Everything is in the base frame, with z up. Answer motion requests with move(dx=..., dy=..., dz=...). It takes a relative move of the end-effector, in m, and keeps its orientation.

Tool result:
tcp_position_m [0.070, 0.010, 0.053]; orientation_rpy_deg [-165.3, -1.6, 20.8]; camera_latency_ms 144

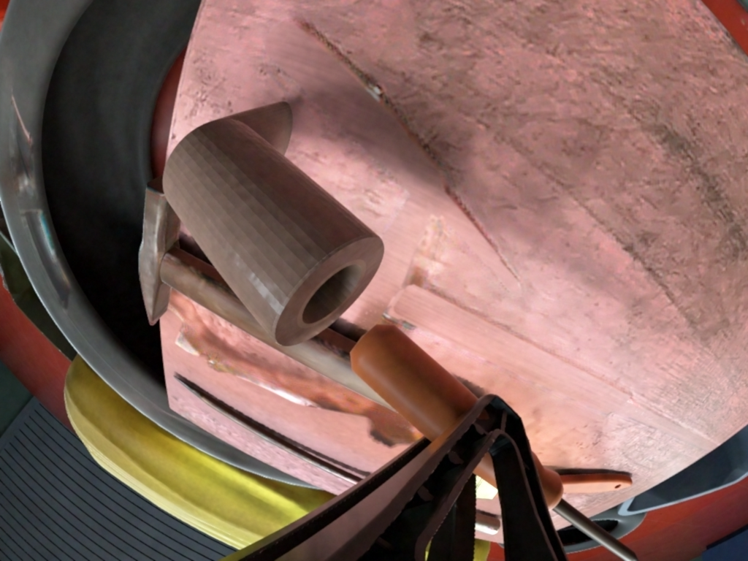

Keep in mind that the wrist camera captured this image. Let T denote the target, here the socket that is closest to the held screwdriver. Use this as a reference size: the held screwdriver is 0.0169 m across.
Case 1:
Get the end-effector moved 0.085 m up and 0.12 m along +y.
move(dx=0.000, dy=0.120, dz=0.085)
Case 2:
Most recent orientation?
[-165.3, -1.6, 20.8]
